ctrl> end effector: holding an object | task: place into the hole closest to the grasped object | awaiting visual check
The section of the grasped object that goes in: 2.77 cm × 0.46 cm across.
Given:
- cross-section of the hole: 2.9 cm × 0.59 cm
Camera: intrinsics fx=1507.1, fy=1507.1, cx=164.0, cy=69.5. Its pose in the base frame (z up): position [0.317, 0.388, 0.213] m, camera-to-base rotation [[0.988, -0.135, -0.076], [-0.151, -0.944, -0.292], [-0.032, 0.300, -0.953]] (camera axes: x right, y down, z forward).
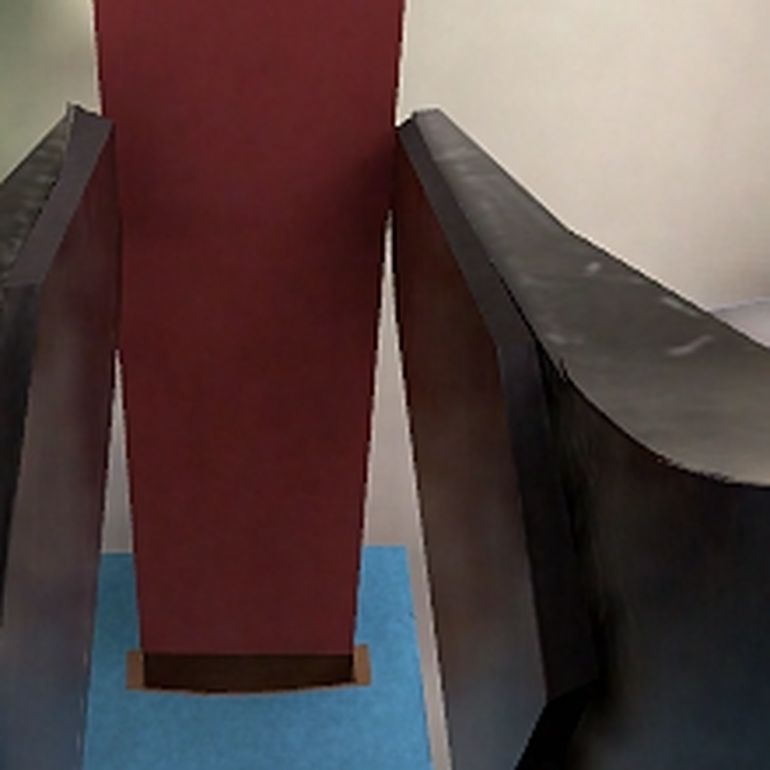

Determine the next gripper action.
Swing the object's rear end 7° toward the camera, pivoting on its leading end. Move the object 2.1 mm away from the camera. Then push it straight in.

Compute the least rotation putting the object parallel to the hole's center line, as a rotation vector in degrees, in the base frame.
[7, -1, 1]

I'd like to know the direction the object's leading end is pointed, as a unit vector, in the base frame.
[-0.12, -0.94, -0.32]

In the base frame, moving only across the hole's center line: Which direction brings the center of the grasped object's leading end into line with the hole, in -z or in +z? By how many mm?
1.8 mm -z

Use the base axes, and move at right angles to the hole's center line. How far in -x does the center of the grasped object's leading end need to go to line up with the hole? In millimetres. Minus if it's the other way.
-0.1
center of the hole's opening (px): [248, 670]
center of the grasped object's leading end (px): [246, 640]
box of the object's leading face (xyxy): [140, 626, 353, 655]
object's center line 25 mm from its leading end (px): [245, 518]
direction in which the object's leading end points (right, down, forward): [0.04, 0.81, 0.59]
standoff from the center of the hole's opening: 13.0 mm
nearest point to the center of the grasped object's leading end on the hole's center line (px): [245, 625]
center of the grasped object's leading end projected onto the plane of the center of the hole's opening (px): [248, 685]
